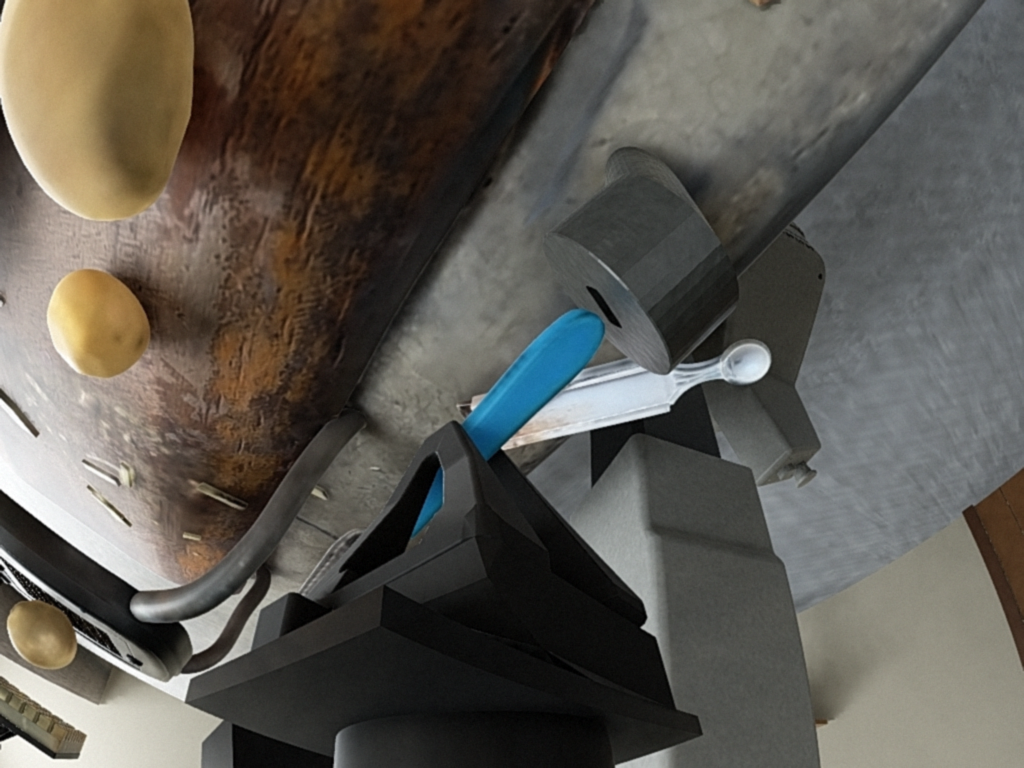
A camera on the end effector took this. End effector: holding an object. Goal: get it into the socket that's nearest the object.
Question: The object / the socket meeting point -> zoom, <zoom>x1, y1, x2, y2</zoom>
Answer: <zoom>430, 250, 650, 470</zoom>
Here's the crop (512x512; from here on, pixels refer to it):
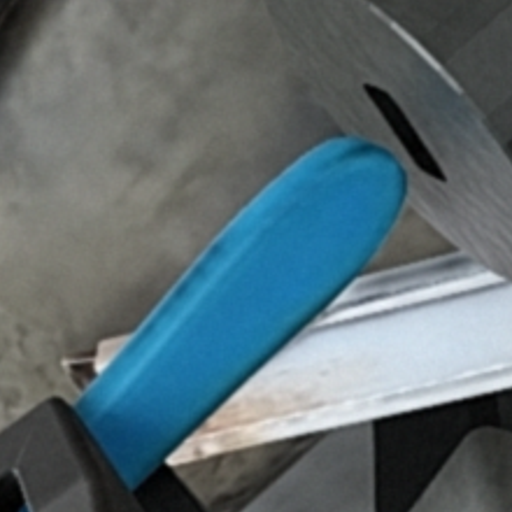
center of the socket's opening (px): [405, 132]
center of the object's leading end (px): [386, 152]
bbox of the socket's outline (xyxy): [362, 83, 447, 182]
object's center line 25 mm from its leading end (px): [268, 277]
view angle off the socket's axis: 75°
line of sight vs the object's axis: 77°
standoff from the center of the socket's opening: 5.0 mm
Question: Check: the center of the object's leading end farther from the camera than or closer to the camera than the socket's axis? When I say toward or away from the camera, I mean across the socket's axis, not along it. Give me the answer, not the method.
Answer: closer
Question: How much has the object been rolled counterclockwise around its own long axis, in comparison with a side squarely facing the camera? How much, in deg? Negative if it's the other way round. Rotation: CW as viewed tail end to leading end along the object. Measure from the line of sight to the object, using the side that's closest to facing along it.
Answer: -28
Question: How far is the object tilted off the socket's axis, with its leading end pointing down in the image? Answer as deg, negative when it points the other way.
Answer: -5
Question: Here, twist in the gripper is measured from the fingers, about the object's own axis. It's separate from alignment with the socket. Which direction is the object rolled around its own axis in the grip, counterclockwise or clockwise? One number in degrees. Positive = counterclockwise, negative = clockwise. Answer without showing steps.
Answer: 2
